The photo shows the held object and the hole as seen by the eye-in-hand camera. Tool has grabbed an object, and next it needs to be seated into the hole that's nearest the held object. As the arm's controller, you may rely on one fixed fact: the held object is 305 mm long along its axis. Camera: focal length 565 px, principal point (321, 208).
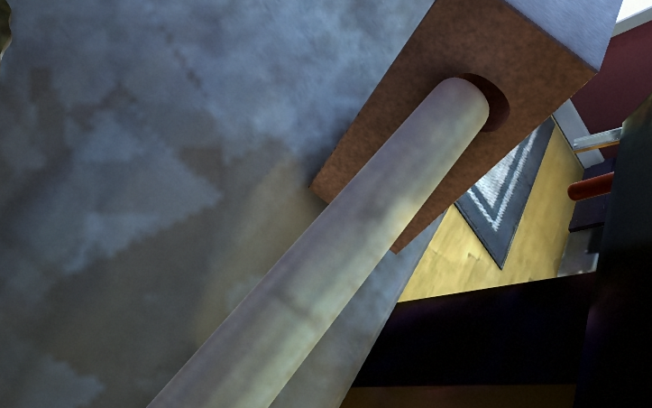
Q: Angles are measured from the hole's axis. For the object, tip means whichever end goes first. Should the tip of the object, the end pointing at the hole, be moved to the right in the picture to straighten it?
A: No

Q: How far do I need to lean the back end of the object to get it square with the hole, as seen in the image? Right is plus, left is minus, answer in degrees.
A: 5.6°

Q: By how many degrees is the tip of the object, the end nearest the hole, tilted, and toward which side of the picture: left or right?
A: 5.6° to the right

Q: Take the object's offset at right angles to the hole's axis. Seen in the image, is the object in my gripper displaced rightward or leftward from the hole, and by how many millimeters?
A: Leftward, 2.0 mm

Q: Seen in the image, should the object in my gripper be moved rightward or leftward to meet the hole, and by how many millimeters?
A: Rightward, 2.0 mm

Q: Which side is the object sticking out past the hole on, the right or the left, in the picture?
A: left

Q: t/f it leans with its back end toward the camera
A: false

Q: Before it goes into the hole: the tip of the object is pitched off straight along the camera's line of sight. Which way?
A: Toward the lens

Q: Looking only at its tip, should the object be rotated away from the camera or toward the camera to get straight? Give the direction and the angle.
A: Away from the camera, 7.5°

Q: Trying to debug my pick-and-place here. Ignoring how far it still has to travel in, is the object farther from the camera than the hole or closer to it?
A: Closer

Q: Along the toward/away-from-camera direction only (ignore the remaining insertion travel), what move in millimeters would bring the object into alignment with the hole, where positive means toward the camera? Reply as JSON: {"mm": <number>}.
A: {"mm": -1.9}

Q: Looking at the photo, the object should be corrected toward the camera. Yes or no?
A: No
